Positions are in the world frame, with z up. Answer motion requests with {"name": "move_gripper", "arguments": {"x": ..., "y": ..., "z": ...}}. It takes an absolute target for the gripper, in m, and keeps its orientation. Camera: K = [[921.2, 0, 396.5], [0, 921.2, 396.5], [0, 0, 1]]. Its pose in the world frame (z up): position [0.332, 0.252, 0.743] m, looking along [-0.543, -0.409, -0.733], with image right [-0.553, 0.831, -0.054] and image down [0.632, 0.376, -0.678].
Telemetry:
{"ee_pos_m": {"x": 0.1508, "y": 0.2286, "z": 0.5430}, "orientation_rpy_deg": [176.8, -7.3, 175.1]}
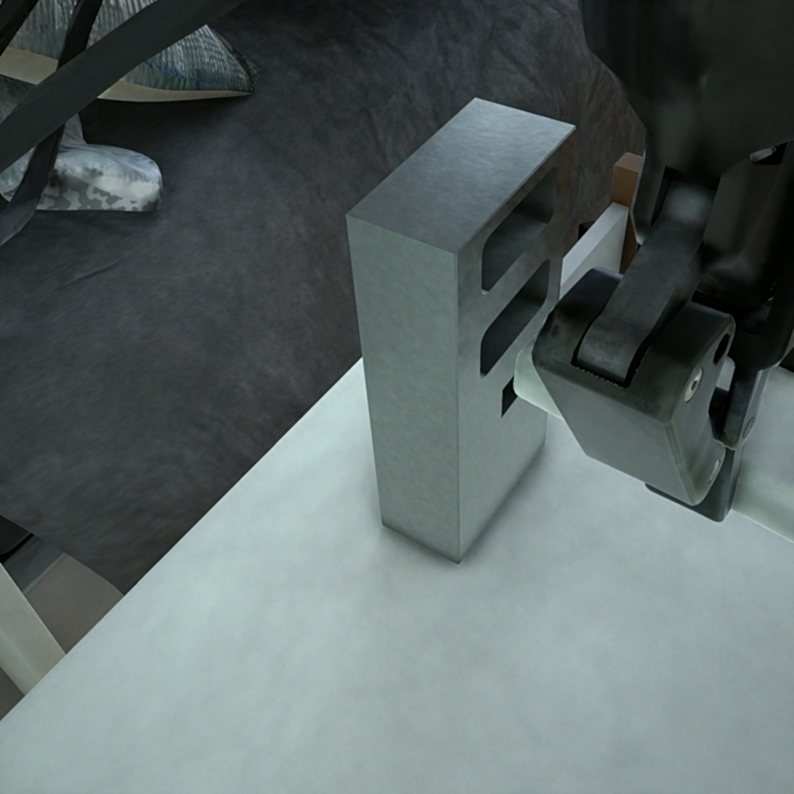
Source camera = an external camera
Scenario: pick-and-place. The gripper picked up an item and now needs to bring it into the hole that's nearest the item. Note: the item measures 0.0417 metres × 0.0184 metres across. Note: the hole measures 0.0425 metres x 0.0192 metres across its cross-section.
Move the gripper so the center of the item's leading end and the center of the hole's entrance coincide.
{"name": "move_gripper", "arguments": {"x": 0.1508, "y": 0.2177, "z": 0.5448}}
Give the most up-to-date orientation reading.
[176.8, -7.3, 175.1]
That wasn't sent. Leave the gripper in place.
{"name": "move_gripper", "arguments": {"x": 0.1508, "y": 0.2286, "z": 0.5430}}
